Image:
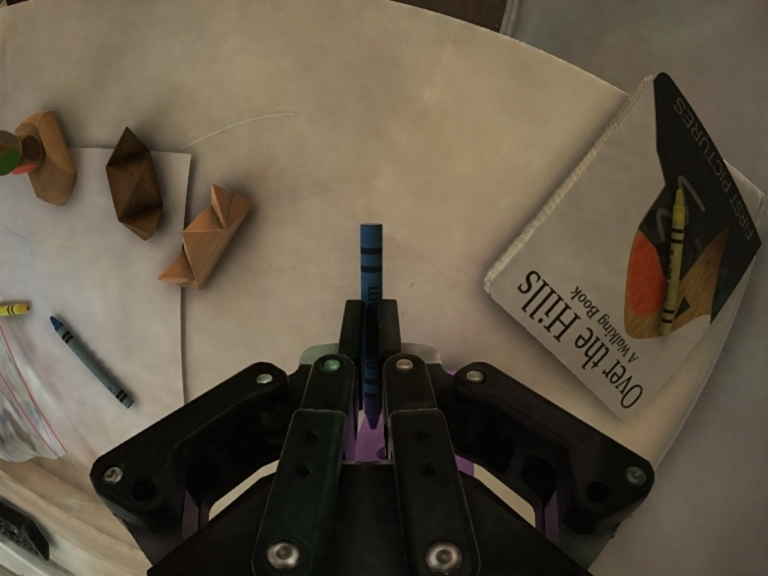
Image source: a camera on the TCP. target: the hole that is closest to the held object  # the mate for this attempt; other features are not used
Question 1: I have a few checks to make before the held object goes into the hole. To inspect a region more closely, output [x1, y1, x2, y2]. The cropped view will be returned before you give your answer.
[290, 350, 420, 480]
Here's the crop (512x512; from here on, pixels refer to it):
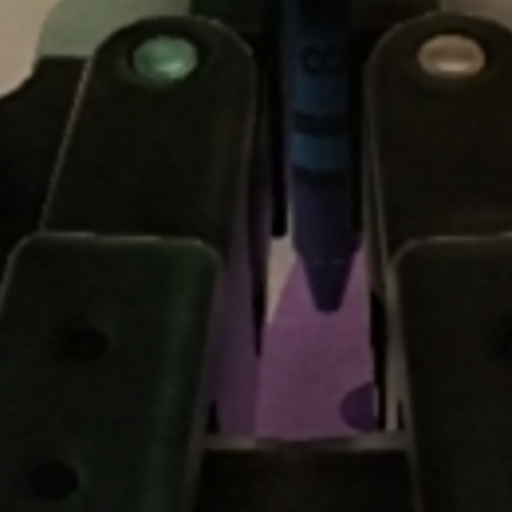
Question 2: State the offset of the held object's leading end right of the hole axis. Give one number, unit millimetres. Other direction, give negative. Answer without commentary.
-4
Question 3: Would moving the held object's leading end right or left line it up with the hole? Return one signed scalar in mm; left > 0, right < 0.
-4
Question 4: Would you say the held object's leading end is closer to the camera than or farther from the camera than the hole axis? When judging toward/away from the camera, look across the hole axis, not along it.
farther
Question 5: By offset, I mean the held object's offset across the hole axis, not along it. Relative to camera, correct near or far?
Near
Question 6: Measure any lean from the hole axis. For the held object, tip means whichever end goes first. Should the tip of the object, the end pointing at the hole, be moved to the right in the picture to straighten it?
Yes
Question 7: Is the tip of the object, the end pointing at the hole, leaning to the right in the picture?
No
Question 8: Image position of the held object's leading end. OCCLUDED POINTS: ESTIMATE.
(328, 310)
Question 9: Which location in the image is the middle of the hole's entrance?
(381, 406)
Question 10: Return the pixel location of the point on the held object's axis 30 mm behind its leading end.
(324, 69)
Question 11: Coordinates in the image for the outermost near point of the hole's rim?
(385, 433)
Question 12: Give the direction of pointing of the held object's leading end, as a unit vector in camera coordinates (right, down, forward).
[0.00, 0.97, 0.26]
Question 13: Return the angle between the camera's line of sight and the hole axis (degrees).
49 degrees
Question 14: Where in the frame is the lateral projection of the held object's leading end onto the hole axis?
(374, 349)
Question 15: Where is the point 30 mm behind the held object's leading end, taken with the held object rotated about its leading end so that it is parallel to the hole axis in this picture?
(298, 73)
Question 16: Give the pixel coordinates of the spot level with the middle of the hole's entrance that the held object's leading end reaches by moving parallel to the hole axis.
(335, 367)
